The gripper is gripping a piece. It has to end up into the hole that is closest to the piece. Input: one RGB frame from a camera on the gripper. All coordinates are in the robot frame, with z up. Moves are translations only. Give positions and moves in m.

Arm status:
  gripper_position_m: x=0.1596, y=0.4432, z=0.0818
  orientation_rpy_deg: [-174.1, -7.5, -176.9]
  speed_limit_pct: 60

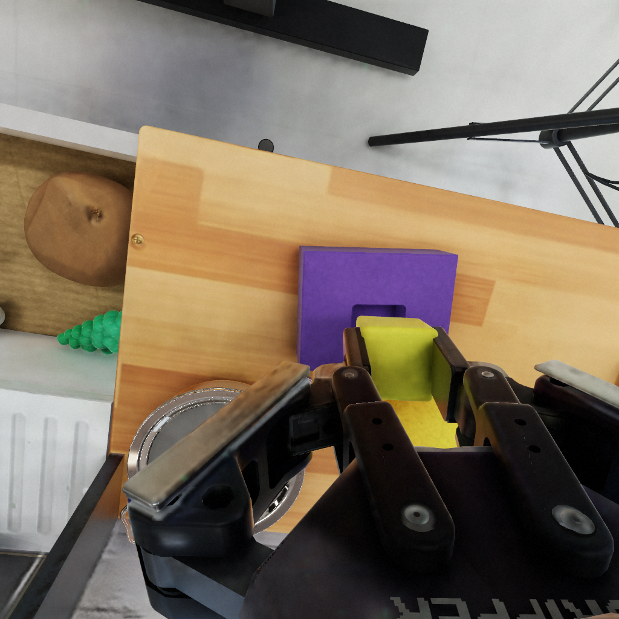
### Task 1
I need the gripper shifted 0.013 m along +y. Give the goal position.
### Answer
x=0.1596, y=0.4562, z=0.0818

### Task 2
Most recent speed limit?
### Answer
60%
